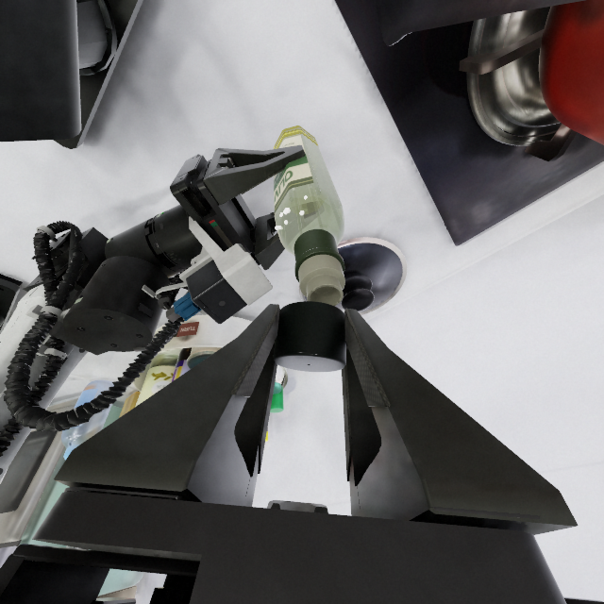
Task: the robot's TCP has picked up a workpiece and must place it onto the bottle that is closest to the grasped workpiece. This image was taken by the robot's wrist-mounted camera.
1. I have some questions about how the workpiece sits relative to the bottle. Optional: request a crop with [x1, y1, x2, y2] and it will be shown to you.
[240, 260, 380, 400]
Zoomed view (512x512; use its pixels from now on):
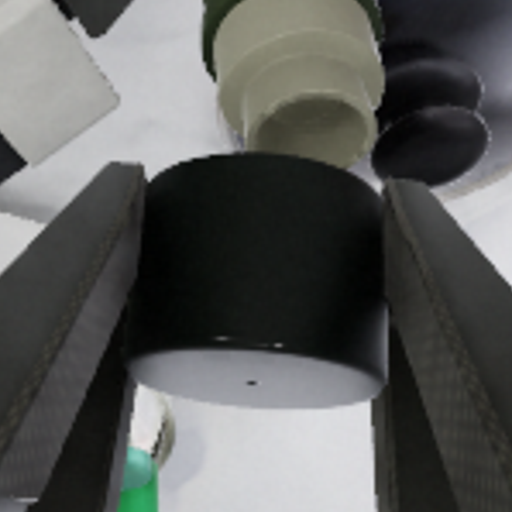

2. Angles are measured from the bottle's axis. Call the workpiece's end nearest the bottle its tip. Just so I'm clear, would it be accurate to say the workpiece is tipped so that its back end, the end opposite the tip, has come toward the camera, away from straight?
No

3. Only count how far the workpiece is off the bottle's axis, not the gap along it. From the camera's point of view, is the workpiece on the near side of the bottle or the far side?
The near side.

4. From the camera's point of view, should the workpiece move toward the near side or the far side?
Toward the far side.

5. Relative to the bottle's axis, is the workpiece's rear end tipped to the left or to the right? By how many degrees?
Left, 12 deg

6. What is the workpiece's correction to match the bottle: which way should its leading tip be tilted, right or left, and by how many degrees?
Left, 12 degrees

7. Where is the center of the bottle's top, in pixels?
(312, 139)

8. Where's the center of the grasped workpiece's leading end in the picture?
(263, 206)

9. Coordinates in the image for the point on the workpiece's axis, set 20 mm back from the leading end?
(253, 366)

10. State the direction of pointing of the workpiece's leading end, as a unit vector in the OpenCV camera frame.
[0.08, -0.89, 0.46]

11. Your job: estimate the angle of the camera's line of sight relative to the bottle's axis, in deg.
48 deg

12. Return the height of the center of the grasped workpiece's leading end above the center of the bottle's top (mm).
15.4 mm

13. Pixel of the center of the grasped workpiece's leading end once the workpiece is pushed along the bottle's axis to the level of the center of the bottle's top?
(249, 119)
